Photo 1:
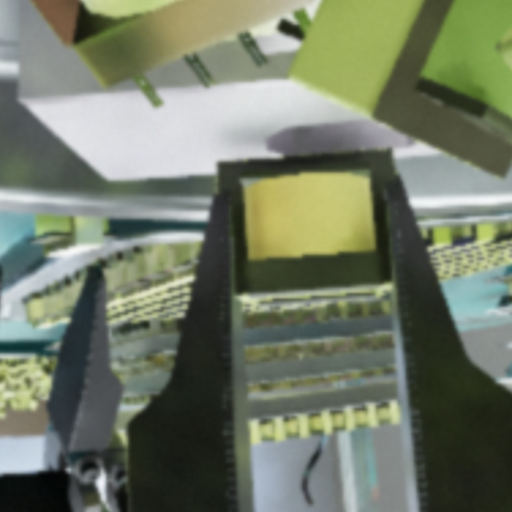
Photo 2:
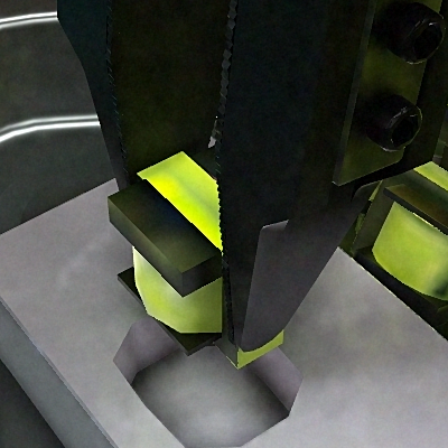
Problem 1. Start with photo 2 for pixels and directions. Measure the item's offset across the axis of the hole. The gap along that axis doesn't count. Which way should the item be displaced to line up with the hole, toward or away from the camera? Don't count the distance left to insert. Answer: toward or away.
toward
